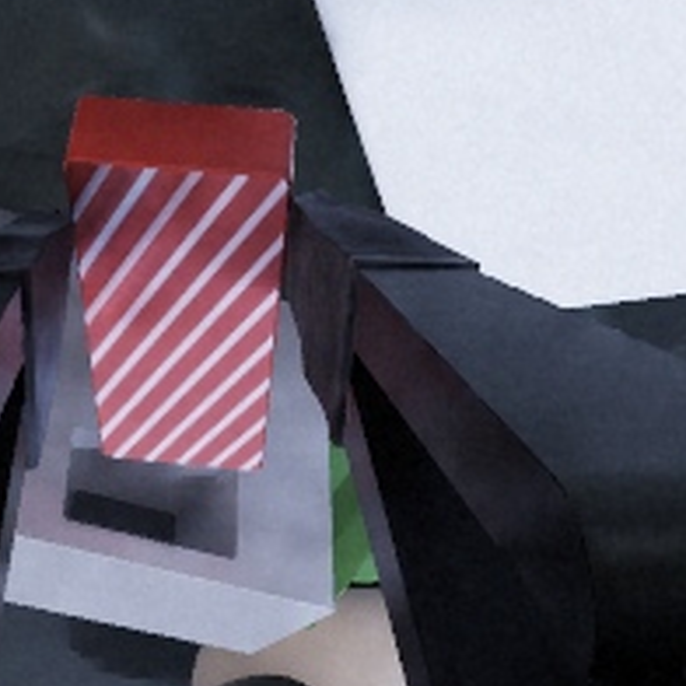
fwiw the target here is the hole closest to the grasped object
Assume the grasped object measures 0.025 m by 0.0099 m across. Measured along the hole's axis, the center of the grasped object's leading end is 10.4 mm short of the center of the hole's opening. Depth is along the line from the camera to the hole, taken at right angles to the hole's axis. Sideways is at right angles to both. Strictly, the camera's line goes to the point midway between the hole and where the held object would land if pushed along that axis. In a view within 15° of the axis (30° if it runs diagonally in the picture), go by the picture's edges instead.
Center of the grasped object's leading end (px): [184, 435]
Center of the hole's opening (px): [154, 493]
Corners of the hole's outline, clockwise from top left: [72, 425], [238, 470], [236, 560], [62, 518]
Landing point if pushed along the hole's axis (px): [155, 459]
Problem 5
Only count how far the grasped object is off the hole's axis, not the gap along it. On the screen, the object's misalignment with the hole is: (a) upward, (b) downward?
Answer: (a) upward
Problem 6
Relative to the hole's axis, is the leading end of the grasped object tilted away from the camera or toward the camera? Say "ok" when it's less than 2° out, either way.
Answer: Away
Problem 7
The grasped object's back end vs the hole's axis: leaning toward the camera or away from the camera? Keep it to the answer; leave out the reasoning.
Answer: Toward
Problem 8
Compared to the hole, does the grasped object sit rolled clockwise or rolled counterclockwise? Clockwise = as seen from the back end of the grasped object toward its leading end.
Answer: Clockwise
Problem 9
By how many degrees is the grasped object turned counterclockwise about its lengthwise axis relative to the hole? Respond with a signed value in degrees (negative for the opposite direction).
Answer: -3.4
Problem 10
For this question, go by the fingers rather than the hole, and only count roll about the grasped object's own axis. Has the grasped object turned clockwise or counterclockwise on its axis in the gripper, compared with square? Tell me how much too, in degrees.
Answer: 6.8° clockwise
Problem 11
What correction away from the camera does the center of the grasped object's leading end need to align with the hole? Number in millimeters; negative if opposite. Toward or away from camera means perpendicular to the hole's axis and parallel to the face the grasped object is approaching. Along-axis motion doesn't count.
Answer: -3.9
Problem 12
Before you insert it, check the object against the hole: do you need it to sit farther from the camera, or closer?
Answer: Closer
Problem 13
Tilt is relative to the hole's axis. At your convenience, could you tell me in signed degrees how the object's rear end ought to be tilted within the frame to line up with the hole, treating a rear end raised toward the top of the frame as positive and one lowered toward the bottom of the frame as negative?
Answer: -19.3°
